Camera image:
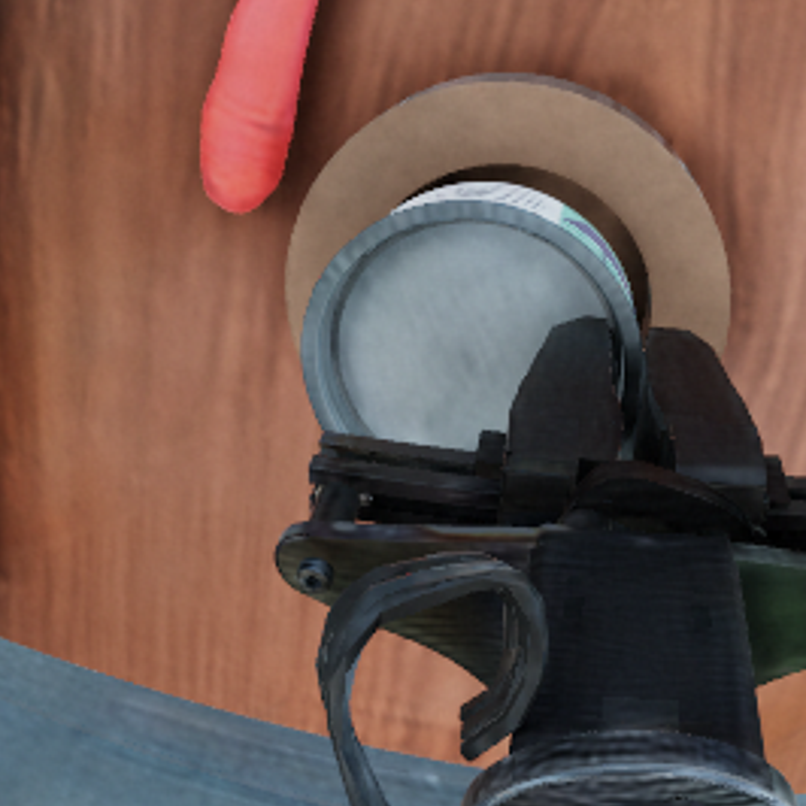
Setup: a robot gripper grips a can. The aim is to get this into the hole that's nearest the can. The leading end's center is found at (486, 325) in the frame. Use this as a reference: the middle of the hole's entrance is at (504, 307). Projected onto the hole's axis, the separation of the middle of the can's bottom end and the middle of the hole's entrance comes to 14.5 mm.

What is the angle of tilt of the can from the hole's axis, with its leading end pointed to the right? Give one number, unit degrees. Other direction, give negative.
2

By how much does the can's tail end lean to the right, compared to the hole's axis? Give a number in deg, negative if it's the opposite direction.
-2

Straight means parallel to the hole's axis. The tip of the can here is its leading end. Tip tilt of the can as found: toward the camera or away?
As found, the tip is tilted 3° away from the camera.

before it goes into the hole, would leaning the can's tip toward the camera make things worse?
no
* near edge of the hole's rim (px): (541, 168)
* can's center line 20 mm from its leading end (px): (475, 352)
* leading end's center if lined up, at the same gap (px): (499, 327)
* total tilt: 3°
